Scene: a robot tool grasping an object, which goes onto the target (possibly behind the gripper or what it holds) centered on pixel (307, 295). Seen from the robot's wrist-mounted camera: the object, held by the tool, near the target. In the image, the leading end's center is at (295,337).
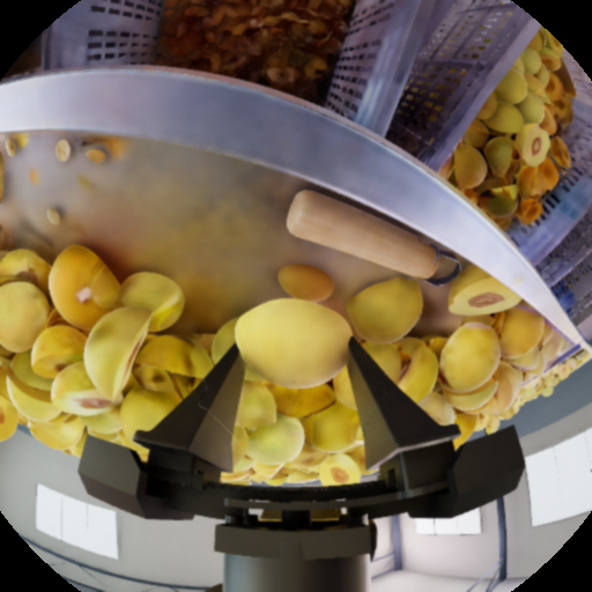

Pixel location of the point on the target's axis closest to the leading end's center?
(311,336)

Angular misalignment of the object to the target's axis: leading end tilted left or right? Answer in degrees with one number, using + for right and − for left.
0

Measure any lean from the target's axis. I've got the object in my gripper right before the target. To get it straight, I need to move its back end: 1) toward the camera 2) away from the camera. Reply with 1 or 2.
2

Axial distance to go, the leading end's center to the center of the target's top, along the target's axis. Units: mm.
30.6 mm

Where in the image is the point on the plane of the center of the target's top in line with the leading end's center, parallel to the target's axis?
(293,296)

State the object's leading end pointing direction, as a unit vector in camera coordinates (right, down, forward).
[-0.03, -0.69, 0.73]
